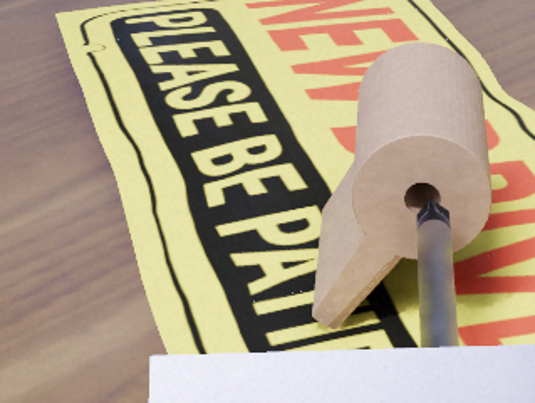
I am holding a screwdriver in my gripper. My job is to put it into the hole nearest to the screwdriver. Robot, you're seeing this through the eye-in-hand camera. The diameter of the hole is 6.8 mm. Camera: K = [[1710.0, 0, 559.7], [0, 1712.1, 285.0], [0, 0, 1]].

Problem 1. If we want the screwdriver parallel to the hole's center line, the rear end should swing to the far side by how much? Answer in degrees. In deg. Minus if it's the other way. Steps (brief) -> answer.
If it were straight, the screwdriver would be seen about 26° from end-on
It's seen about 23° from end-on
Its rear end leans 26 - 23 = 3° to the near side, so its leading end points to the far side
Answer: 3
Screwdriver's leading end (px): (432, 204)
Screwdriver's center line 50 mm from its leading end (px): (437, 327)
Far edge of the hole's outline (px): (422, 215)
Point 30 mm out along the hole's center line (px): (423, 276)
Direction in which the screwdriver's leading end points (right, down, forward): [-0.08, -0.43, 0.90]
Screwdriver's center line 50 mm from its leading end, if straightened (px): (436, 343)
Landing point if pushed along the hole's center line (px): (432, 198)
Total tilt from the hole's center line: 3 degrees
